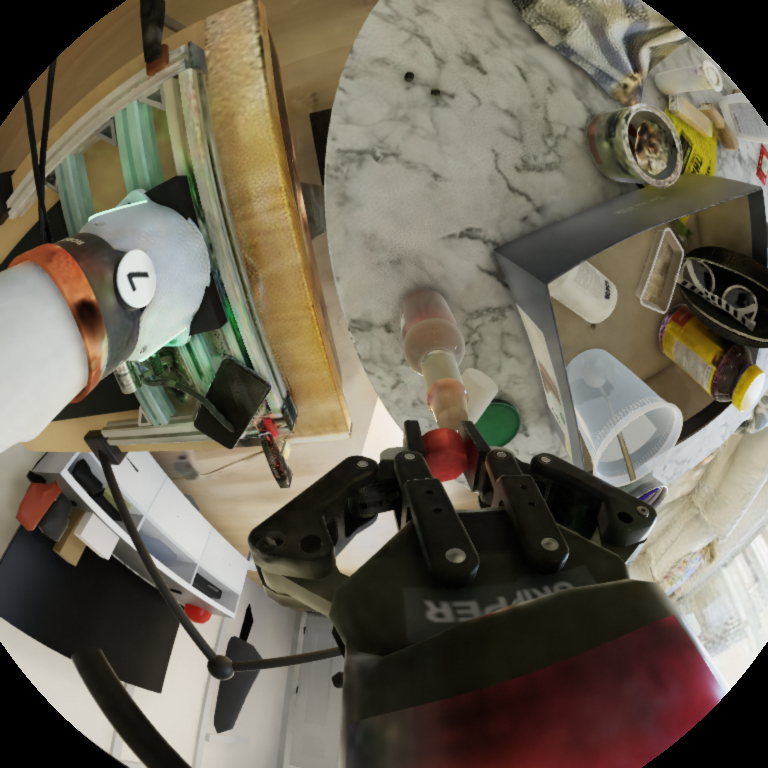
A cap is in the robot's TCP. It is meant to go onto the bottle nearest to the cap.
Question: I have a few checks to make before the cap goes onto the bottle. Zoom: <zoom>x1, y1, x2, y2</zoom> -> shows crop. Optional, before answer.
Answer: <zoom>370, 370, 500, 500</zoom>
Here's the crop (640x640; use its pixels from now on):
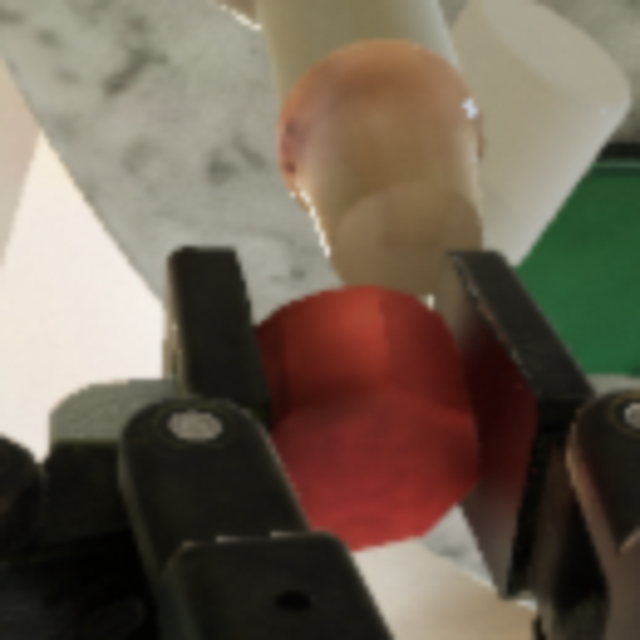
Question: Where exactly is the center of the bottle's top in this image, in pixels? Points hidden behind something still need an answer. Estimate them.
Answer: (407, 244)
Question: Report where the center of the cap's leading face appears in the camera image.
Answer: (344, 373)
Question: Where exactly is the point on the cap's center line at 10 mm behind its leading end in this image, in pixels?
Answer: (356, 443)
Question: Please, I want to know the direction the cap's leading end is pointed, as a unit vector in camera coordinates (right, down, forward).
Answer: [0.01, -0.55, 0.84]
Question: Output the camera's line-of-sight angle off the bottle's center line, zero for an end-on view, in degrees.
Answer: 41
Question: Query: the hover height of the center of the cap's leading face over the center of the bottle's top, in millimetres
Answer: 20.5
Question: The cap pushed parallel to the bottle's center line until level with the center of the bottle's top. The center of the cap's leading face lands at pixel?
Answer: (322, 248)
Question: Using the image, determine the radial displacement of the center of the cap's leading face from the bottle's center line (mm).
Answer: 9.8
